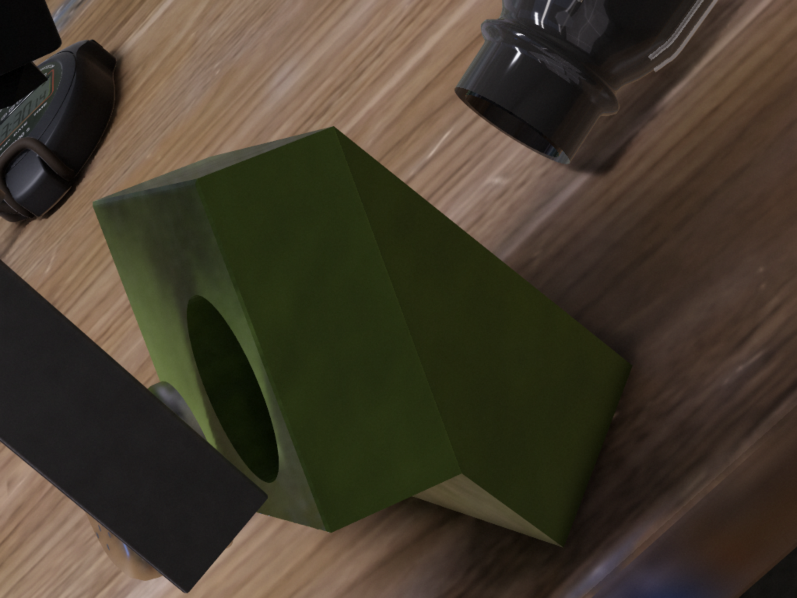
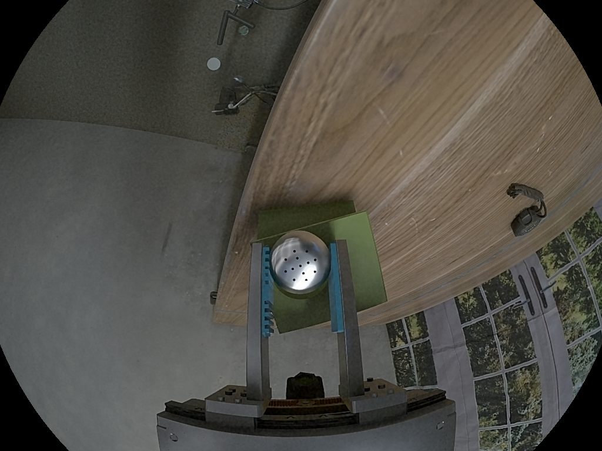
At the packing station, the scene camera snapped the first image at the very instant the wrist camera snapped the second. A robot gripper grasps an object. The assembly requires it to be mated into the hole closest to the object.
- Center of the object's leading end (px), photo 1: (194, 464)
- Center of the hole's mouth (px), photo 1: (231, 389)
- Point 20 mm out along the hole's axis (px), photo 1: (135, 430)
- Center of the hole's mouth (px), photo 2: (300, 272)
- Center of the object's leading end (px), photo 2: (299, 258)
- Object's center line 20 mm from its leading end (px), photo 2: (300, 265)
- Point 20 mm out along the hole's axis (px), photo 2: (301, 279)
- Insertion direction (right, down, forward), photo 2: [-0.03, -0.01, 1.00]
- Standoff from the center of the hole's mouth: 11.4 mm
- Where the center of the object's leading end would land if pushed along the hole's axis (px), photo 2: (298, 255)
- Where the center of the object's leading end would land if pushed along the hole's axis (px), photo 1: (248, 440)

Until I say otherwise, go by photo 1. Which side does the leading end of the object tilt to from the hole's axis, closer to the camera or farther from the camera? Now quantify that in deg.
0°

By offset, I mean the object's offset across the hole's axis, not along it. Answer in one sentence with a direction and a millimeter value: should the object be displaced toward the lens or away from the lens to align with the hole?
It should be displaced 3.3 mm toward the lens.

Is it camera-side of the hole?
No.

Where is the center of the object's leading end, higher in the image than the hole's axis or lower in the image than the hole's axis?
Lower

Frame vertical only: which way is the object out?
Toward the bottom

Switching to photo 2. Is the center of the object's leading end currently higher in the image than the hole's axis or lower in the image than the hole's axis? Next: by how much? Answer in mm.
Higher, 10.7 mm

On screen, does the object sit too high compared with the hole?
Yes
